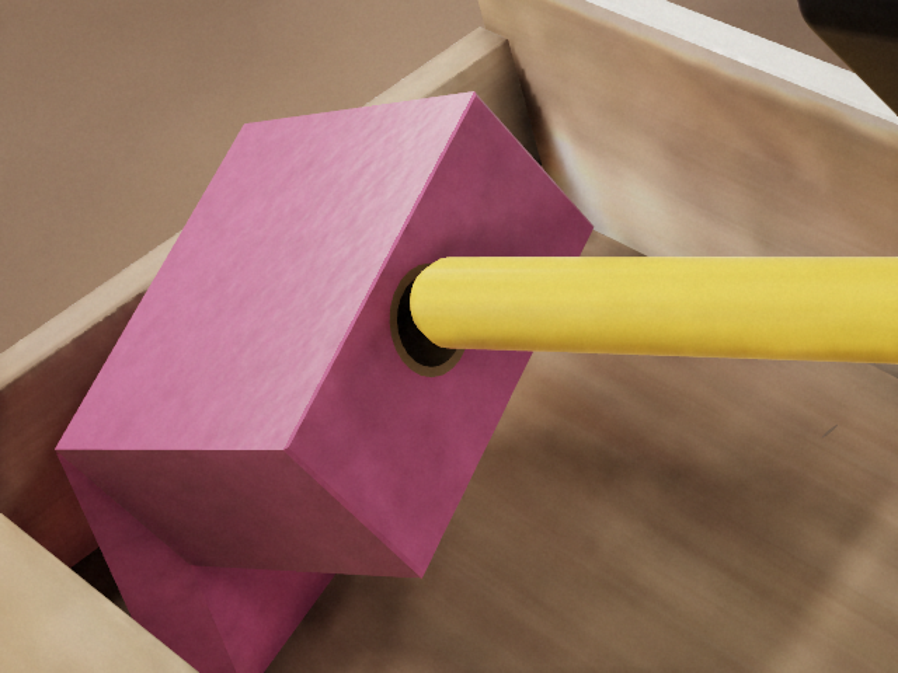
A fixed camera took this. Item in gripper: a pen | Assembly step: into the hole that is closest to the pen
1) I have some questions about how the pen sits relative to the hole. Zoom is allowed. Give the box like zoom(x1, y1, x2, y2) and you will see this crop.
zoom(280, 130, 770, 620)
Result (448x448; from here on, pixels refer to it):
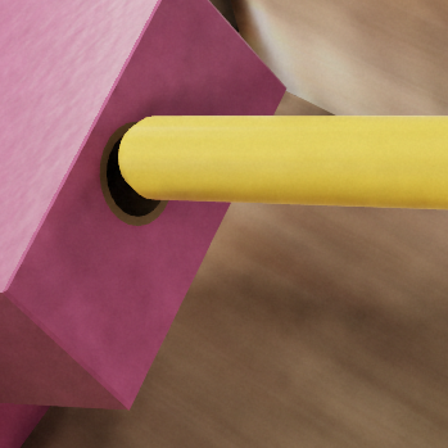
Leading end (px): (140, 157)

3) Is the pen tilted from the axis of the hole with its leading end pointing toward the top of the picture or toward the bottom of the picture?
Up

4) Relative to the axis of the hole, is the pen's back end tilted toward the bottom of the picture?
Yes
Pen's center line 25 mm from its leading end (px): (247, 157)

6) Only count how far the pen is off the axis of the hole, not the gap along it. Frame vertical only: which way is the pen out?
Toward the top

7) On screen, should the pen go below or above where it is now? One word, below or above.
below
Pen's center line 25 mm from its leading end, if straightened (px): (243, 151)
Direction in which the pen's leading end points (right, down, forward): [-0.73, -0.02, 0.68]

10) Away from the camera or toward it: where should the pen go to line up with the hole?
Away from it

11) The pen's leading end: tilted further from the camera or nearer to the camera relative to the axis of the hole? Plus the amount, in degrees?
2° nearer

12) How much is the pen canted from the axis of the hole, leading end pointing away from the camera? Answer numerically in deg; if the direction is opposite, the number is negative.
-2
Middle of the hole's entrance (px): (137, 173)
